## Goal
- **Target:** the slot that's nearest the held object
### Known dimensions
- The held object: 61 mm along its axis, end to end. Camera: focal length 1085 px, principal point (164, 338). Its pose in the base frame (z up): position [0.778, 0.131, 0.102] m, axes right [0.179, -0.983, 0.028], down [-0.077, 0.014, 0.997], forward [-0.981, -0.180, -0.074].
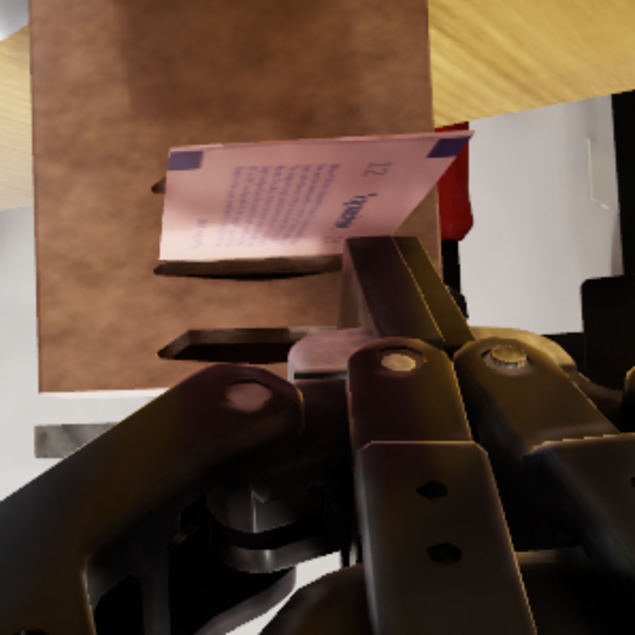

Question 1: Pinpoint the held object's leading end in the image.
(269, 256)

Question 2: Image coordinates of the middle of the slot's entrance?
(268, 262)

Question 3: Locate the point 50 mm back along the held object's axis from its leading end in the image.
(311, 168)

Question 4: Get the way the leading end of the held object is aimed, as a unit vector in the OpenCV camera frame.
[0.00, 0.13, 0.99]

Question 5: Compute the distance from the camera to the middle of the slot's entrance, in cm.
18.3 cm

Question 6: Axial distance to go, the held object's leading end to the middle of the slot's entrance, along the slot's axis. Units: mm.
Can't tell exactly when looking along the axis: about 3 to 22 mm. A look from the side would help.

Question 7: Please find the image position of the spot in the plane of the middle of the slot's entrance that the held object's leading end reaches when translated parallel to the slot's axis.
(266, 262)

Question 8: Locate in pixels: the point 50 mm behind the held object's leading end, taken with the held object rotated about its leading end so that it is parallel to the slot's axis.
(300, 191)

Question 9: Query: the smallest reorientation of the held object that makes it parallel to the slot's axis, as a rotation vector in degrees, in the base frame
[1, -3, 2]

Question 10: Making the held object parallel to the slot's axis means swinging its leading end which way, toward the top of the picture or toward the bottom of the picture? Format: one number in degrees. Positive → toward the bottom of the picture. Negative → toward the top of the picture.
-3

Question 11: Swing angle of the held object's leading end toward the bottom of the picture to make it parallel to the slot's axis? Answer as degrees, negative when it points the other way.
-3

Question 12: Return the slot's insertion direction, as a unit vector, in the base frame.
[-0.98, -0.20, 0.00]

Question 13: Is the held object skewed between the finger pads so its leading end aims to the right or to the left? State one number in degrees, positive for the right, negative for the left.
-1

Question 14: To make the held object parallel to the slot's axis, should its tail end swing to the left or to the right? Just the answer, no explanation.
left

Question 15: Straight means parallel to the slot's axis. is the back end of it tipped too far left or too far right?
right

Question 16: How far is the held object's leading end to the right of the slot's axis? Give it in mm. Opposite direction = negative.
0

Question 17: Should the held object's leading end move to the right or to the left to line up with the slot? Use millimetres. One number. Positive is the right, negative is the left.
0

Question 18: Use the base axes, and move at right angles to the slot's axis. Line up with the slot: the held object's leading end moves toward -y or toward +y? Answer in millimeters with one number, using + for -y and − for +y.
0
